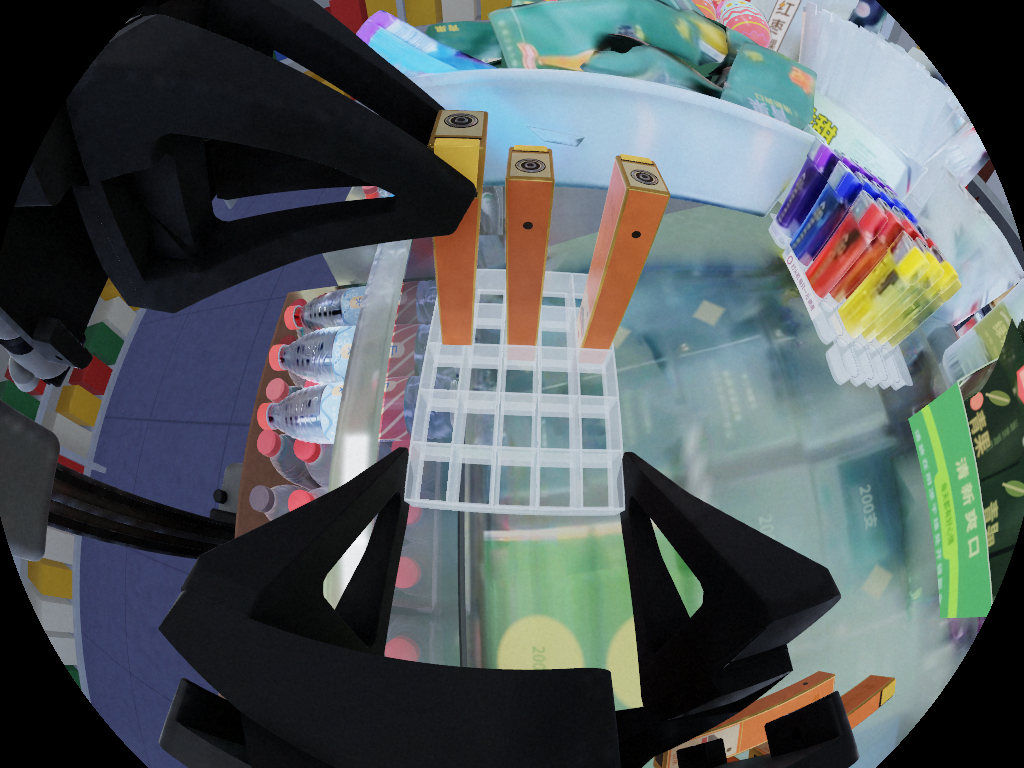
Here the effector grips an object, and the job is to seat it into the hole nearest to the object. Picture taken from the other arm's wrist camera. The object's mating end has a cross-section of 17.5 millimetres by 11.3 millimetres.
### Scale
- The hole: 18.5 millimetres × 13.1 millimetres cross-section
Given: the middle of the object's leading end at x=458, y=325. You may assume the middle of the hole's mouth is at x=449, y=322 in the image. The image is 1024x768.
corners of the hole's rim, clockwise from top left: x=436, y=303, x=468, y=304, x=463, y=342, x=429, y=341
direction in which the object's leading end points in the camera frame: [-0.12, 0.38, 0.92]
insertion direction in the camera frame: [0.00, 0.45, 0.89]
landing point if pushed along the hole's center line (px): x=458, y=327

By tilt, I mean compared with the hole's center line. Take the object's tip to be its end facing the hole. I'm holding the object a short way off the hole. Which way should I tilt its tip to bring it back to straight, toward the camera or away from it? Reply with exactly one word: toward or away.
toward

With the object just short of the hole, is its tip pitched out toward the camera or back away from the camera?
Back away from the camera

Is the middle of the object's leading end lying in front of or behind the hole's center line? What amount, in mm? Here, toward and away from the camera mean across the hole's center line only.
in front, 4 mm

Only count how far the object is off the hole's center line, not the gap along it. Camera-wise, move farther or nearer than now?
Farther

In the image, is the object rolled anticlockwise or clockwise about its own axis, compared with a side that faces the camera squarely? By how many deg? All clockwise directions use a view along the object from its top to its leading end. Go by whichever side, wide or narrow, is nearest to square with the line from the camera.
clockwise, 4°

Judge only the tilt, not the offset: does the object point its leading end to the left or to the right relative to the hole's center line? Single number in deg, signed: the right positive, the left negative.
-5

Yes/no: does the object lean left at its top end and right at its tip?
no

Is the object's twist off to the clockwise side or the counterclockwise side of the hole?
counterclockwise

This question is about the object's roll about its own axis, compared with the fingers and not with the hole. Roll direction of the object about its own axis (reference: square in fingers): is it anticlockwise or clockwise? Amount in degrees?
clockwise, 1°
